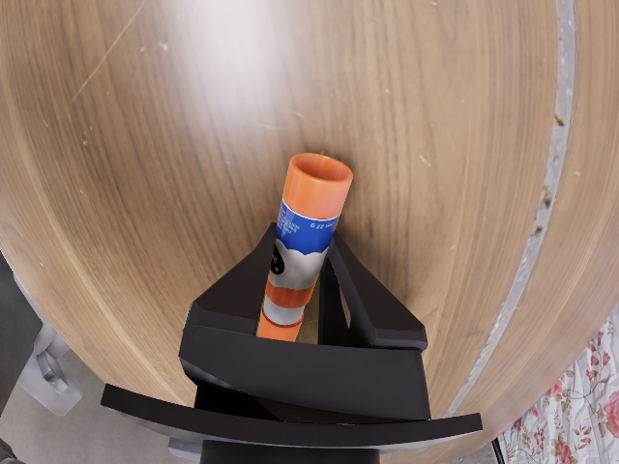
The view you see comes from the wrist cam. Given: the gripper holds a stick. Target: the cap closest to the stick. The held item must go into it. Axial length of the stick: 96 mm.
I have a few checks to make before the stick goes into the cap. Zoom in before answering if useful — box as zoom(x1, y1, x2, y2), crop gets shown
zoom(180, 170, 380, 370)
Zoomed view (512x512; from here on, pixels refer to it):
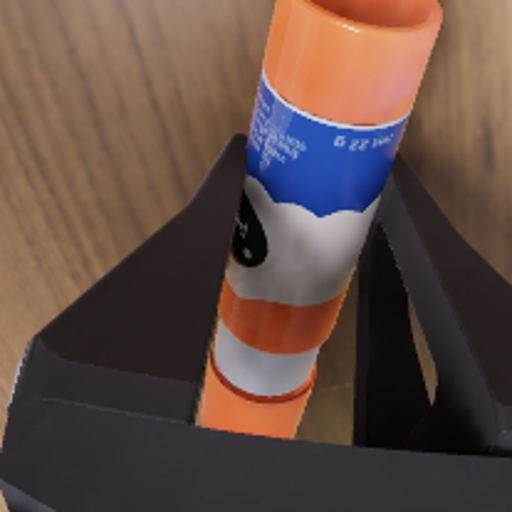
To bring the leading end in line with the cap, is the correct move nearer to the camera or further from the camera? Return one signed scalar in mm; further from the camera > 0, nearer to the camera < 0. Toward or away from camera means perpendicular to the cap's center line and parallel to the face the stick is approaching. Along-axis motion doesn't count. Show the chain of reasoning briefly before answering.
Leading end at [263, 354], cap at [263, 361]
Gap along the axis ≈ 7.2 mm
Pushed straight in, it lands at [259, 373]
Its miss has a component of 12.7 px nearer to the camera
Scale that way ≈ 2.95 px/mm
Offset = 12.7 / 2.95 = 4.3 mm
Answer: 4.3
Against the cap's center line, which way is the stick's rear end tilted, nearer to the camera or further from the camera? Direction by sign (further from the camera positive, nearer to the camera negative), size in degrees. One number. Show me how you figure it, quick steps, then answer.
If it were straight, the stick would be seen about 43° from end-on
It's seen about 37° from end-on
Its rear end leans 43 - 37 = 6° nearer to the camera, so its leading end points further from the camera
Answer: -6
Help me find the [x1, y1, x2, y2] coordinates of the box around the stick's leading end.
[213, 315, 313, 396]
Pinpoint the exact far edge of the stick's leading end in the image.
[273, 317]
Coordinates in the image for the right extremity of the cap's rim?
[312, 374]
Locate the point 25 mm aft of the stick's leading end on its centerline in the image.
[282, 287]
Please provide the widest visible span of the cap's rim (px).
101
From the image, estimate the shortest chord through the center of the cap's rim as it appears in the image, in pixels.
73
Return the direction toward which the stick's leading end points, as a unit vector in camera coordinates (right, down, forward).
[-0.22, 0.77, 0.60]
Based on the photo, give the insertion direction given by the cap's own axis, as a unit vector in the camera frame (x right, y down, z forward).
[-0.23, 0.82, 0.52]
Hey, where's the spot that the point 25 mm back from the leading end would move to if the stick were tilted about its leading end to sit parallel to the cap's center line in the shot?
[283, 279]
